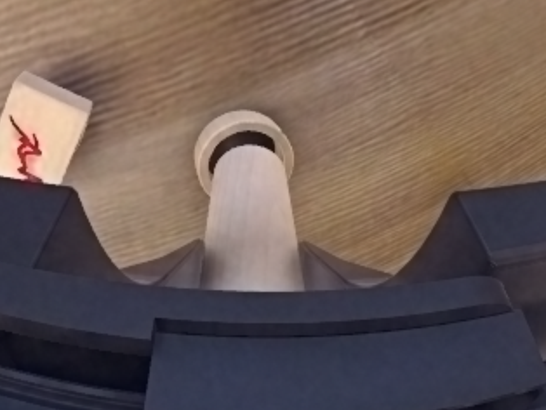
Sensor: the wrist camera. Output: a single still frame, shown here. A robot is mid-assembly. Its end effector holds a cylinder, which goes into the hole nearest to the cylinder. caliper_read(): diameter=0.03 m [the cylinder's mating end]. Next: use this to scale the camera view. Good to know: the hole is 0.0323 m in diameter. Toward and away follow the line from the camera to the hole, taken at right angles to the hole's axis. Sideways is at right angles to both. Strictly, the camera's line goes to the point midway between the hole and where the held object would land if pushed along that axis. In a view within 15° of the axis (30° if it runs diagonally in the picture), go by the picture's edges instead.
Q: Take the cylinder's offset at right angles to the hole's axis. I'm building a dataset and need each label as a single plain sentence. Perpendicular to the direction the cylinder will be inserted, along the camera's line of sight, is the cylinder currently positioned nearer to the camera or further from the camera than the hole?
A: It is positioned further from the camera.
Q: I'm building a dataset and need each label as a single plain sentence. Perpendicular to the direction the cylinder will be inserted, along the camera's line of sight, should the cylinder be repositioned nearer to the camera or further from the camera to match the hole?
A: It should be repositioned nearer to the camera.
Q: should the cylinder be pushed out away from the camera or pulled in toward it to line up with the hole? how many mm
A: pulled in toward the camera, 2 mm
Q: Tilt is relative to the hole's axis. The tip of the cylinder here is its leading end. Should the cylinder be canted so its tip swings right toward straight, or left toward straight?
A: Left
